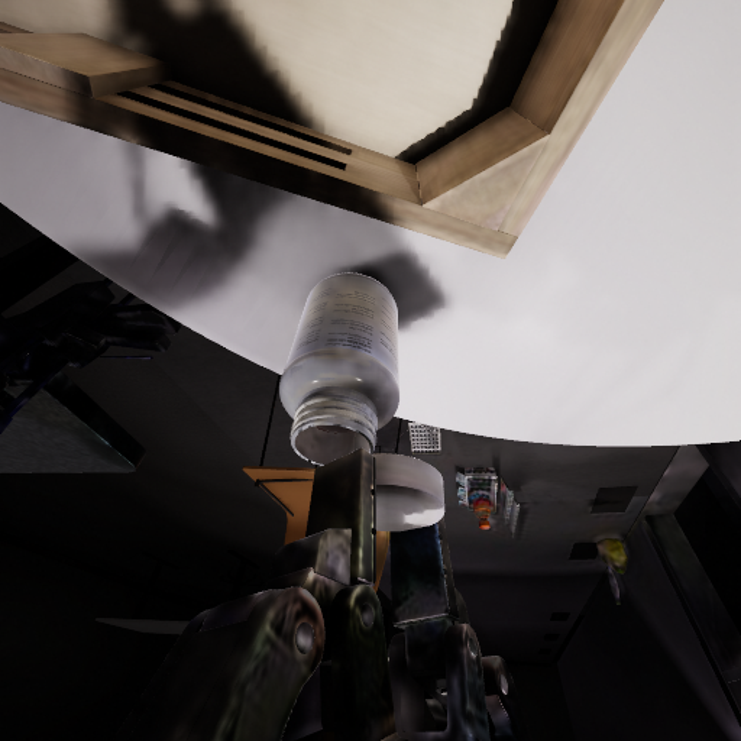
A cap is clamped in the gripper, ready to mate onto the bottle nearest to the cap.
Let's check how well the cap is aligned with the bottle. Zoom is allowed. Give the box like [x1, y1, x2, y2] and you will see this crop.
[260, 300, 560, 600]
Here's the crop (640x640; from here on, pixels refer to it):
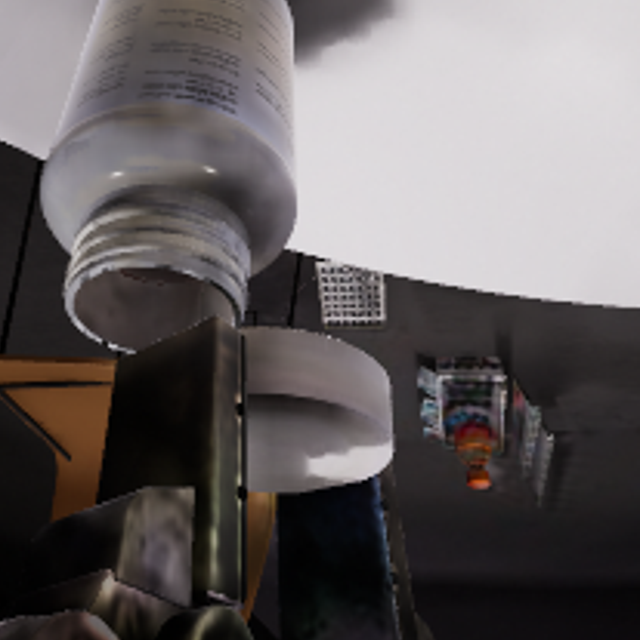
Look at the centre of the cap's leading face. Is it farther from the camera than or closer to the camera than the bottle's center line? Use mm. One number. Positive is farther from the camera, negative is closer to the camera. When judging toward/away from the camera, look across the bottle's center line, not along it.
-5.9
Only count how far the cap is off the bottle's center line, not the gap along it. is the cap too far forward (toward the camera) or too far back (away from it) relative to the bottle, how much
too far forward, 5.9 mm
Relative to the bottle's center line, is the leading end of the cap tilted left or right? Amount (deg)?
right, 1°
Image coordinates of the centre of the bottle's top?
(153, 313)
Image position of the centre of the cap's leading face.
(271, 387)
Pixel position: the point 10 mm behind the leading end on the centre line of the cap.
(269, 445)
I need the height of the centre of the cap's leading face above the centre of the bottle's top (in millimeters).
16.2 mm
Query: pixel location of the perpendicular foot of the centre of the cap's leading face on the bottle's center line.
(142, 393)
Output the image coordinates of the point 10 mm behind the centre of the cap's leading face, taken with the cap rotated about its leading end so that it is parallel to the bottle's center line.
(270, 445)
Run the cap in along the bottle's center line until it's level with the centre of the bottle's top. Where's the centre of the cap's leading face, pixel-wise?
(272, 306)
